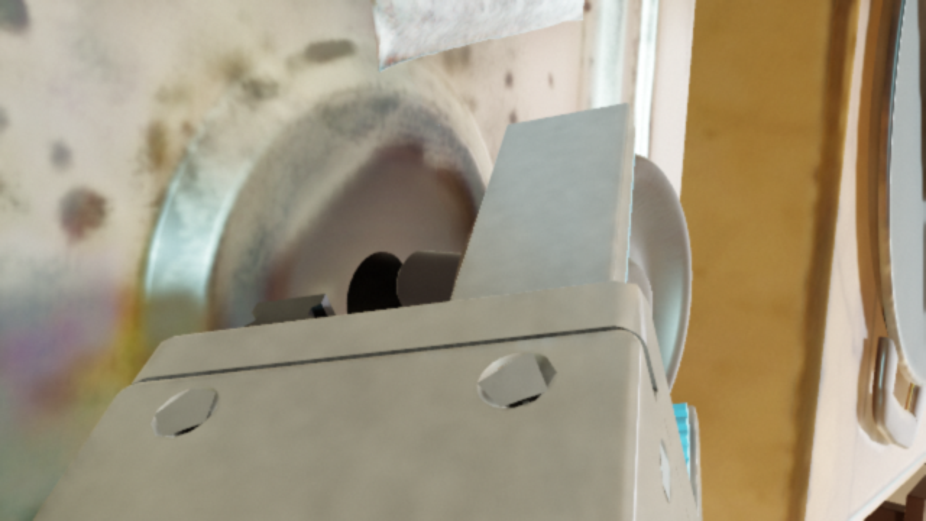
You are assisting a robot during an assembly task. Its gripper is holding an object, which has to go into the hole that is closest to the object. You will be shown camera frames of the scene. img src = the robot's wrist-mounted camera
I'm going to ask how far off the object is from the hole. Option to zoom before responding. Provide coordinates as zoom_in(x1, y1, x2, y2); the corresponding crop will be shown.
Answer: zoom_in(280, 160, 490, 370)
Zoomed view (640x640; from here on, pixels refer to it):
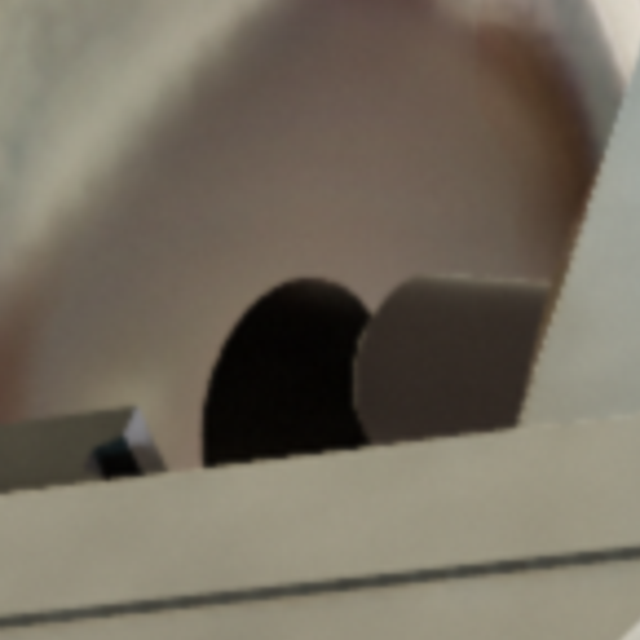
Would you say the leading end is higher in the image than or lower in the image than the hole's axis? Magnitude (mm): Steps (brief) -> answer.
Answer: Leading end at (412, 370), hole at (300, 417)
Gap along the axis ≈ 8.4 mm
Pushed straight in, it lands at (328, 356)
Its miss has a component of 64.7 px up in the image
Scale that way ≈ 13.22 px/mm
Offset = 64.7 / 13.22 = 4.9 mm
Answer: Higher, 4.9 mm
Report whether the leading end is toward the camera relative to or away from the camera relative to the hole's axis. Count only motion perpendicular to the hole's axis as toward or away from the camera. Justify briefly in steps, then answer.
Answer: Leading end at (412, 370), hole at (300, 417)
Gap along the axis ≈ 8.4 mm
Pushed straight in, it lands at (328, 356)
Its miss has a component of 17.9 px away from the camera
Scale that way ≈ 8.73 px/mm
Offset = 17.9 / 8.73 = 2.1 mm
Answer: Away
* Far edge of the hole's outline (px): (389, 431)
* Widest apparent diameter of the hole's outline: 282 px
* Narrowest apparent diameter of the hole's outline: 186 px
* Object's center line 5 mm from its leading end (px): (464, 379)
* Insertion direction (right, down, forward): [-0.80, -0.11, 0.60]
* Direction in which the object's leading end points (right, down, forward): [-0.79, -0.12, 0.60]
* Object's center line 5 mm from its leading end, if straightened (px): (465, 378)
